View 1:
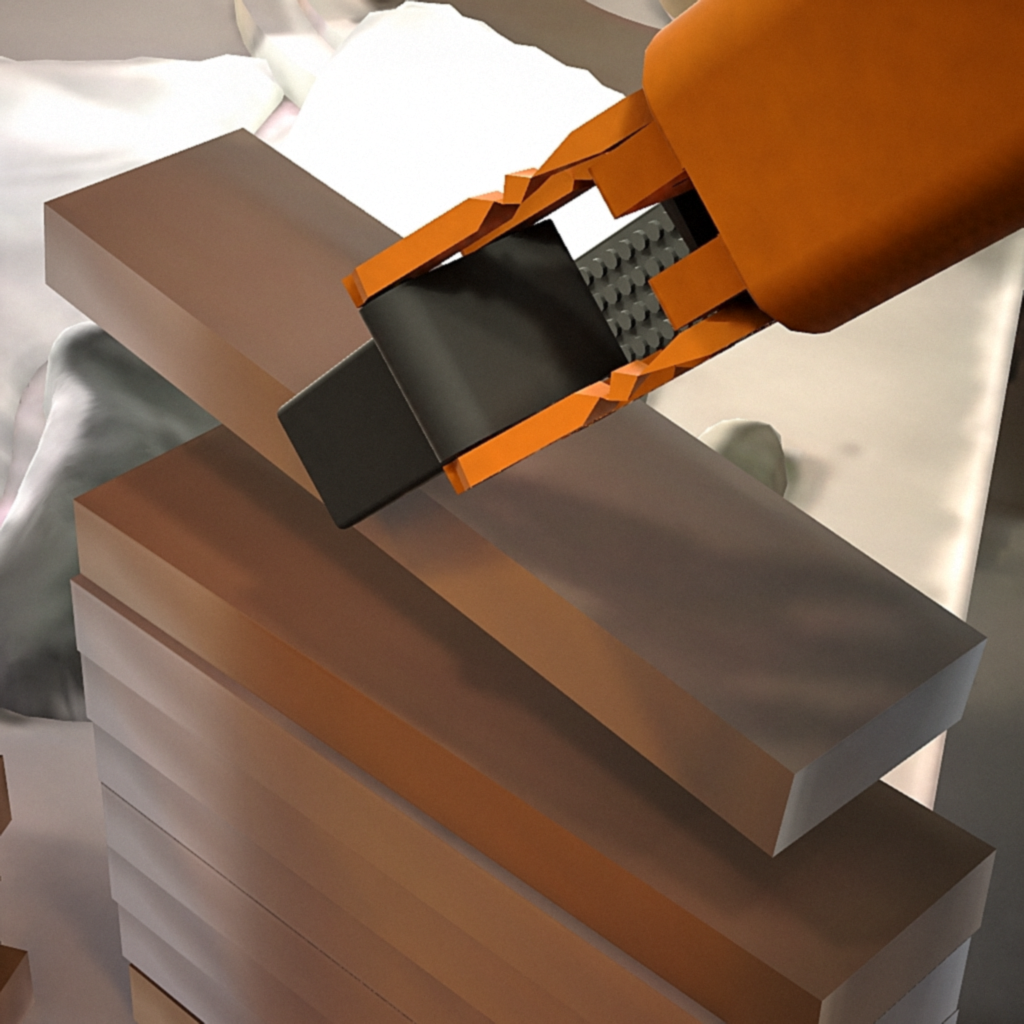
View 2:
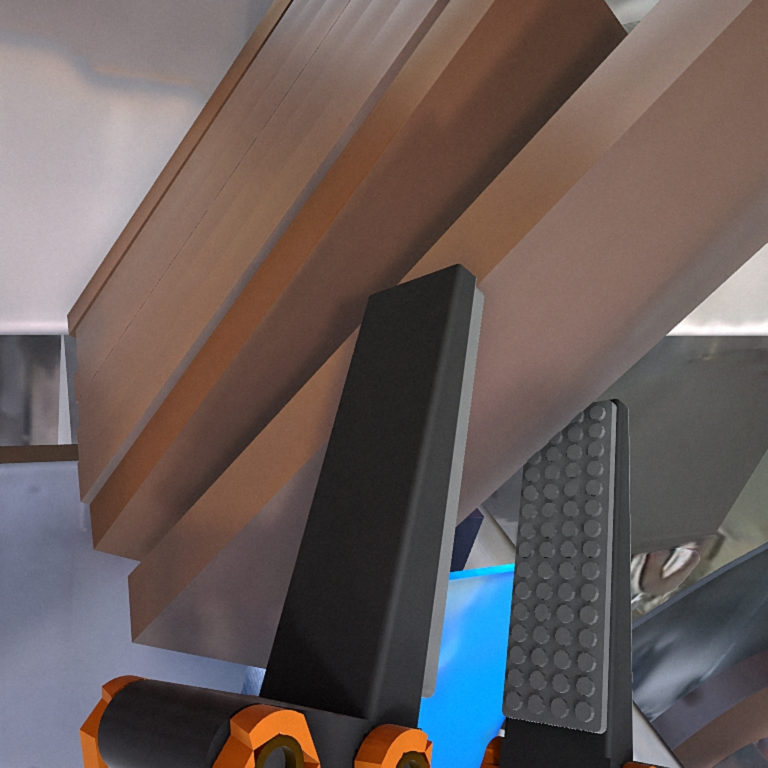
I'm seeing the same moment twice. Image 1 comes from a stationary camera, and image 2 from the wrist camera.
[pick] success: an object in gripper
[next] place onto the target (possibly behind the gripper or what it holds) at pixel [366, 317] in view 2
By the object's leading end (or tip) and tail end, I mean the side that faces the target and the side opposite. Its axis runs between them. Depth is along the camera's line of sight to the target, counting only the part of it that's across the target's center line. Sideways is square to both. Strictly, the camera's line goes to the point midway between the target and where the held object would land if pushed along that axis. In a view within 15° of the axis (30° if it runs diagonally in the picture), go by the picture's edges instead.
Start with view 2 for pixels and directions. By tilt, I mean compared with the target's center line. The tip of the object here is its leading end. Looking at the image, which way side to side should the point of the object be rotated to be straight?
Left

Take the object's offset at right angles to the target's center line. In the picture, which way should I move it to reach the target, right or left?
left

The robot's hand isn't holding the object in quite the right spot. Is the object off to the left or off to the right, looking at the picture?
It's off to the right.

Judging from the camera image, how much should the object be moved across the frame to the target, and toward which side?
11 mm toward the left

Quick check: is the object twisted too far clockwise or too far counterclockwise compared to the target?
clockwise
